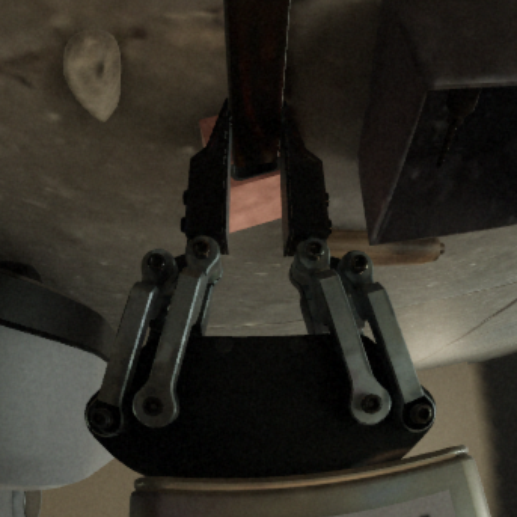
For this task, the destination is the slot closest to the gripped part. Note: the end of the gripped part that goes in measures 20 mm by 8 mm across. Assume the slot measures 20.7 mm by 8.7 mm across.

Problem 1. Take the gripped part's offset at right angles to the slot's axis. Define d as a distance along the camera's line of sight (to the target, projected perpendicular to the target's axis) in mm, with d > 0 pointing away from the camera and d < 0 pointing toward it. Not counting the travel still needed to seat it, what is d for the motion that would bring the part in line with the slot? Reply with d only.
4.2
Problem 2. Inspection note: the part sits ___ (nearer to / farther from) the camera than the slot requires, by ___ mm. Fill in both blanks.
Nearer to, 4.2 mm
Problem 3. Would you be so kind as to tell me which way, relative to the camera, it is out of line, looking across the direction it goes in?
Toward the camera
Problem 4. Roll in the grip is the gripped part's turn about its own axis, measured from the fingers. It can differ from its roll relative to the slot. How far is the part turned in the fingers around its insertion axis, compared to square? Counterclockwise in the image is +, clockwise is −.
11.4°
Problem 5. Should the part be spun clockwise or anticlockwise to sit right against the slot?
anticlockwise
